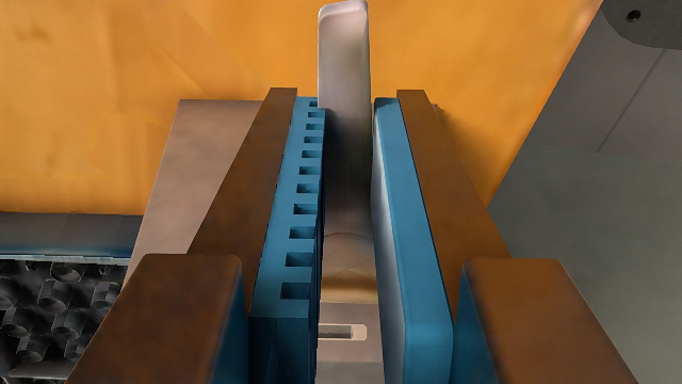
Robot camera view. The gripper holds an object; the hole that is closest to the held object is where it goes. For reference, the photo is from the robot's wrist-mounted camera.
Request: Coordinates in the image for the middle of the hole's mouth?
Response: (296, 331)
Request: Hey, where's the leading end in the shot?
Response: (346, 300)
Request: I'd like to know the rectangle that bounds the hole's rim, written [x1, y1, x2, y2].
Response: [238, 323, 353, 338]
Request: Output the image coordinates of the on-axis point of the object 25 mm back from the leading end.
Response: (347, 210)
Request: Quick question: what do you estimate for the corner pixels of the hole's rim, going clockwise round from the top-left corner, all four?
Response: (240, 323), (353, 325), (353, 338), (238, 336)
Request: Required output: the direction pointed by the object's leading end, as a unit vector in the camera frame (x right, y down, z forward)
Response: [0.00, 0.66, 0.75]
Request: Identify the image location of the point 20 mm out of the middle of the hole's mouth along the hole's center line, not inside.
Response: (292, 272)
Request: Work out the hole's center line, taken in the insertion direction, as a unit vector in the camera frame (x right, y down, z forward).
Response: [-0.01, 0.69, 0.72]
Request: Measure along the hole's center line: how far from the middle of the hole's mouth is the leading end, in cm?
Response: 1.86 cm
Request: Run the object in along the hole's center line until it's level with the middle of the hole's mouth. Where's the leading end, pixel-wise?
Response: (344, 353)
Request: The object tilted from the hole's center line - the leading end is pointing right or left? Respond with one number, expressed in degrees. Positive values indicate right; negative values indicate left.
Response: 0.9
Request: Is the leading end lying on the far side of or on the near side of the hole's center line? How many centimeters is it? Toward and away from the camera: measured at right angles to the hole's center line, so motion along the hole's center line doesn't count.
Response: Near side, 0.54 cm
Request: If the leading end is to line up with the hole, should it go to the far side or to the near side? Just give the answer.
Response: Far side
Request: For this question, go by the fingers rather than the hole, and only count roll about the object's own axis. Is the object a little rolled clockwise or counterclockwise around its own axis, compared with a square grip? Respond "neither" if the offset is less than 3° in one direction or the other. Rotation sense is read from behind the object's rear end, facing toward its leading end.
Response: neither
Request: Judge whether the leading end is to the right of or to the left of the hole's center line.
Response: Right
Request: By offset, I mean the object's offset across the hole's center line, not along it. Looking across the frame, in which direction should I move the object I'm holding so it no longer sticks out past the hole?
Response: To the left.
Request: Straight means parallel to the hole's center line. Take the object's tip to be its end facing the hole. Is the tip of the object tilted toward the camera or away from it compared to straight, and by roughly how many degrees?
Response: Away from the camera, 2.3°
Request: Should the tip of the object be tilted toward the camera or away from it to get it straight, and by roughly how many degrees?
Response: Toward the camera, 2.3°
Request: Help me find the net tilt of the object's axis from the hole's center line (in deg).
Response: 2.5°
